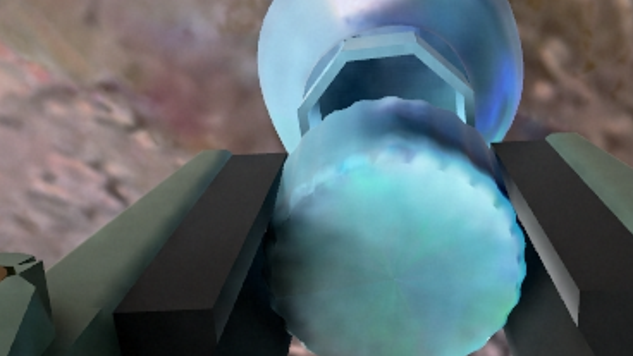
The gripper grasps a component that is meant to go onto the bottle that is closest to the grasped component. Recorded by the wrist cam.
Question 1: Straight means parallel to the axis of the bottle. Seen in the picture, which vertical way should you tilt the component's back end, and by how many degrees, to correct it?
Up, 7°
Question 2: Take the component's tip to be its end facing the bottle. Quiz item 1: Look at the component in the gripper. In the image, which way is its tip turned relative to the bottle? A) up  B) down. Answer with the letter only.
A
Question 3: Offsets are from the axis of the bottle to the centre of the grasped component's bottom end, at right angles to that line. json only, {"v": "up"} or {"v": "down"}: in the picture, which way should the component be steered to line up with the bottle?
{"v": "up"}
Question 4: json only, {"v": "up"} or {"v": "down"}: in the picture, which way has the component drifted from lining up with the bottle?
{"v": "down"}
